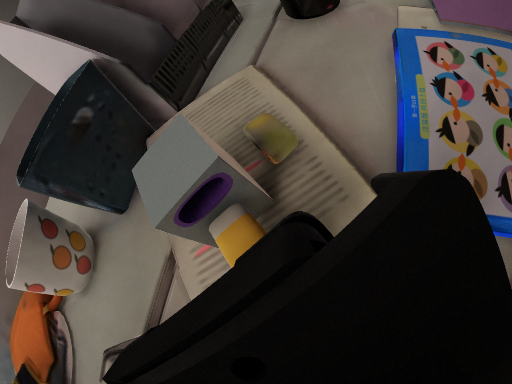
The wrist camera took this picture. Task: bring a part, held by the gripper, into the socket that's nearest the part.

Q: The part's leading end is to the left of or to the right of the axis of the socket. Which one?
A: right
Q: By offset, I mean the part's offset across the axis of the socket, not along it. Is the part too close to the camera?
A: No.
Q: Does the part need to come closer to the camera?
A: Yes.
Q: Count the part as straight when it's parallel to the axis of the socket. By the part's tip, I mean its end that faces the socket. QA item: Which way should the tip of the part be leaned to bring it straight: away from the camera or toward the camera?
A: The tip should be leaned 11° away from the camera.
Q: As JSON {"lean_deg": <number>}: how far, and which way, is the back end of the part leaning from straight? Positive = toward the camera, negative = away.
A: {"lean_deg": -11}
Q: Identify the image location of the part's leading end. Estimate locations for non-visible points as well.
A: [224, 215]
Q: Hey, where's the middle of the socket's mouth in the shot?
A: [203, 201]
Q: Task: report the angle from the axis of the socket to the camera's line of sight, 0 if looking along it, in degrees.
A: 50
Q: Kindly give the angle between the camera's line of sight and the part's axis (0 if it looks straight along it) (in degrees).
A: 66
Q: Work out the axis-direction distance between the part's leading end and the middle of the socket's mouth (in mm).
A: 1
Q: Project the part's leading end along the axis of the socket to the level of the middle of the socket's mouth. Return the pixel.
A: [223, 213]
